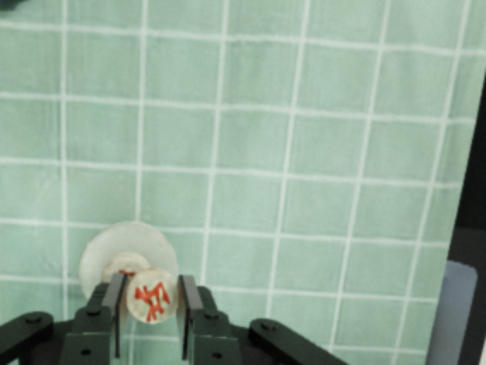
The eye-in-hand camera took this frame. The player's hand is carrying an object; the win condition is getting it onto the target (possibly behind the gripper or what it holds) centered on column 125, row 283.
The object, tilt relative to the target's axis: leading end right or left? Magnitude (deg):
left, 1 degree

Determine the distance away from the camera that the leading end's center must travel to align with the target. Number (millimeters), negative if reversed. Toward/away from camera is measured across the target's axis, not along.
-1
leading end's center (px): (152, 292)
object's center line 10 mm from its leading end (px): (152, 298)
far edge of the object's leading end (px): (146, 316)
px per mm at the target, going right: 2.1
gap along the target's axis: 3 mm
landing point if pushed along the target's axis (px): (152, 290)
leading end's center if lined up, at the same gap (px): (125, 284)
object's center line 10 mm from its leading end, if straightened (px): (152, 298)
